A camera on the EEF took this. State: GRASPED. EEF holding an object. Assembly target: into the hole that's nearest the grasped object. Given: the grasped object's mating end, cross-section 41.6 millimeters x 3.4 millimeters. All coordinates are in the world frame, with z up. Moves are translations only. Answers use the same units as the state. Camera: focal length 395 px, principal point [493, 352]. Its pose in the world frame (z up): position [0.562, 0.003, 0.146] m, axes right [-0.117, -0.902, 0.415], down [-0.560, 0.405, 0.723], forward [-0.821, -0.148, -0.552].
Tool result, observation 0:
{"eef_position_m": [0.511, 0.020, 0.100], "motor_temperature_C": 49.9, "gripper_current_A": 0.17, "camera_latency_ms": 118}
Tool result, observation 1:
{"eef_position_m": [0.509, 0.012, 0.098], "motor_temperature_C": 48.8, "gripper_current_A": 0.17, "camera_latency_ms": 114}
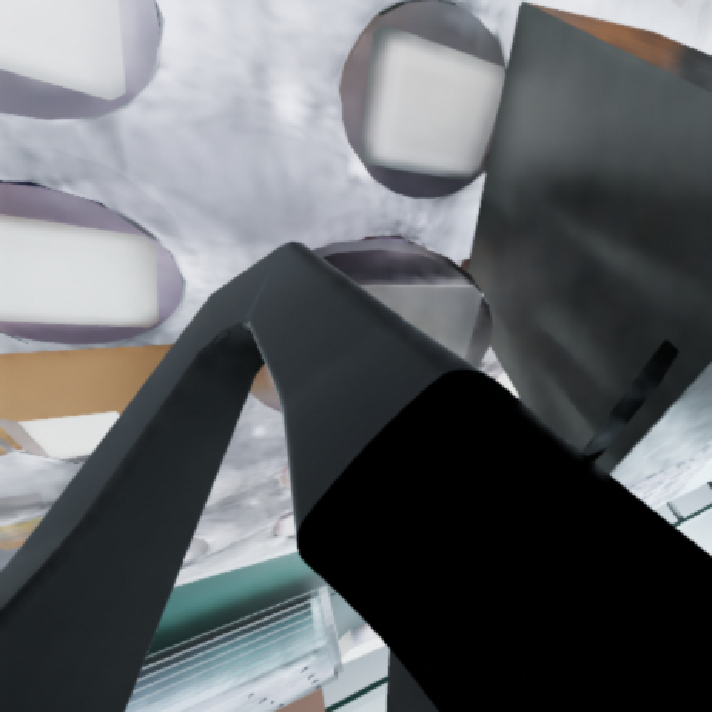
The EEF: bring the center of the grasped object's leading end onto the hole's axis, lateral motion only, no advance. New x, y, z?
[0.501, 0.015, 0.118]
